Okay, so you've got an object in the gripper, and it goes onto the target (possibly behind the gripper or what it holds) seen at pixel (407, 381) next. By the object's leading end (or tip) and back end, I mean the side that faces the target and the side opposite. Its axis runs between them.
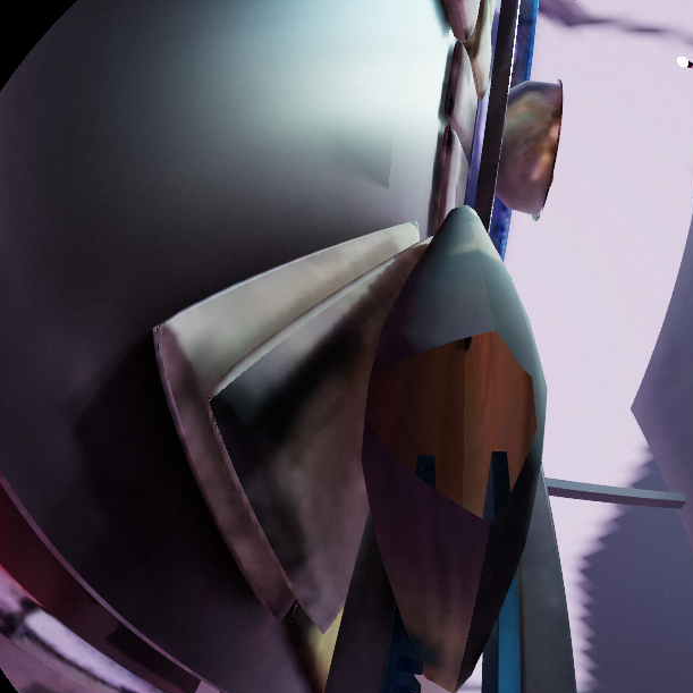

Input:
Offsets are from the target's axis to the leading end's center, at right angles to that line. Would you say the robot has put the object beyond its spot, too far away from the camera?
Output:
No

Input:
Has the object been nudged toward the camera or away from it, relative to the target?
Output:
Toward it

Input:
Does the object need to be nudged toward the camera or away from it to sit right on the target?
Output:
Away from it

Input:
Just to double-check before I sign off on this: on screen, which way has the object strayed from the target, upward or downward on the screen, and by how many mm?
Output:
Upward, 11 mm

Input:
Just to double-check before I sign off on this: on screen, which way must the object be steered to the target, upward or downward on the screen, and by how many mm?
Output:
Downward, 11 mm

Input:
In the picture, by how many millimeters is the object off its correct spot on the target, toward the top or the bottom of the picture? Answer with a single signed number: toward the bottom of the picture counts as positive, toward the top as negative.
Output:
-11 mm

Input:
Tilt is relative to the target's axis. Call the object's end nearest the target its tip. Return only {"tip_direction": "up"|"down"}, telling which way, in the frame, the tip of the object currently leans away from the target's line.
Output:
{"tip_direction": "down"}

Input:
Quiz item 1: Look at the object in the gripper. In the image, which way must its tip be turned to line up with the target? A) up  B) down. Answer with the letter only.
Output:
A
